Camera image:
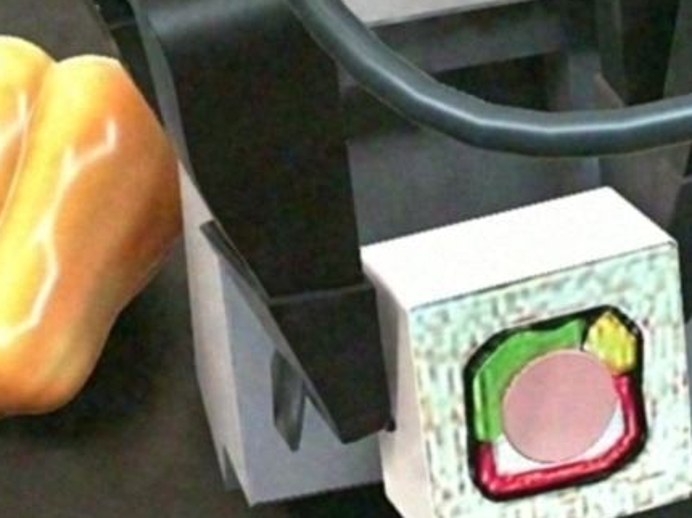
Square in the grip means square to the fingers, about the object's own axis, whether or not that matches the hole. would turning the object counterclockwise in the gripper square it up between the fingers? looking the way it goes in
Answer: yes
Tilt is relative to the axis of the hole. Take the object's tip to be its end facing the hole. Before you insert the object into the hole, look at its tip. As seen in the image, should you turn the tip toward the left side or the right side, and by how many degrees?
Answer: The right side, 6 degrees
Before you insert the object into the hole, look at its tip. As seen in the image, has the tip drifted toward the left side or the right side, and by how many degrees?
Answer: The left side, 6 degrees
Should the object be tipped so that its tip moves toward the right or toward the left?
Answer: Its tip should move toward the right.
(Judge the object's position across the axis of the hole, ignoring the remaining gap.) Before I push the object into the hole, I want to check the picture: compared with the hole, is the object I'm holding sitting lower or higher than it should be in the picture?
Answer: lower
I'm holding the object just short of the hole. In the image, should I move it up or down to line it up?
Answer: up
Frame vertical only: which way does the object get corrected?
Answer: Toward the top
